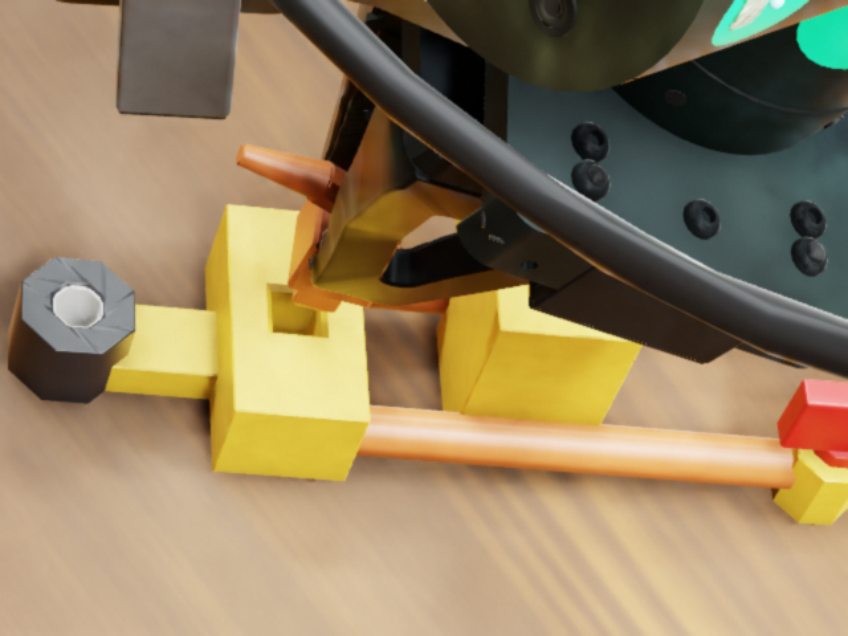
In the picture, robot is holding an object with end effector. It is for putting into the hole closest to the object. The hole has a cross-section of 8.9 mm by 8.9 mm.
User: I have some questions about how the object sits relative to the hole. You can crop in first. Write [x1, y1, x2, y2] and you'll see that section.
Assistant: [220, 220, 360, 360]
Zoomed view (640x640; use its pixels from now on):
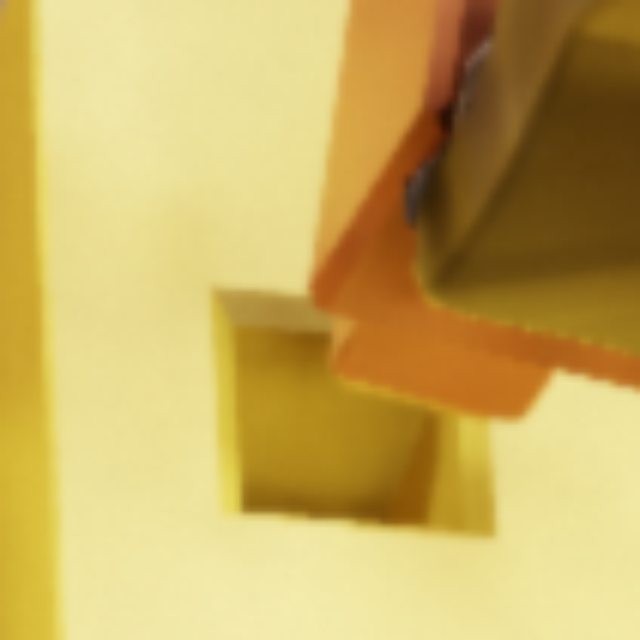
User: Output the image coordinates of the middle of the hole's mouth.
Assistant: (353, 413)
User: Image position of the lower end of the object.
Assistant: (418, 340)
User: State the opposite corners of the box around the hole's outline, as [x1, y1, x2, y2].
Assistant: [225, 300, 481, 527]
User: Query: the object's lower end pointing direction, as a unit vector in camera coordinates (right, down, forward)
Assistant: [-0.31, 0.43, 0.85]
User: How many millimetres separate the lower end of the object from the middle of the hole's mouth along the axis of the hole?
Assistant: 4.1 mm
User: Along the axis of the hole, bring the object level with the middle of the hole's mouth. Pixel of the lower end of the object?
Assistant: (395, 400)
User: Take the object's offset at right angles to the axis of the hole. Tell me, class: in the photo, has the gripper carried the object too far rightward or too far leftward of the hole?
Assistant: It has carried it too far rightward.
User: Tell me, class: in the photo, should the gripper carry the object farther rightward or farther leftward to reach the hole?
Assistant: It should carry it farther leftward.
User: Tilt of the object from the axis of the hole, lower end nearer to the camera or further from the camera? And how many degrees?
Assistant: Further, 6.9°
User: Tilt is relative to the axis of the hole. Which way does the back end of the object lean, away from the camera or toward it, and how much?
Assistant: Toward the camera, 6.9 degrees.
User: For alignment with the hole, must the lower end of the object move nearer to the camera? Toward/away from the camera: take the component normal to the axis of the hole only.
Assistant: Yes
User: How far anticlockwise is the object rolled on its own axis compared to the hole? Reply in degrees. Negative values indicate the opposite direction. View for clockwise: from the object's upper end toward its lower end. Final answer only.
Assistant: -7.8
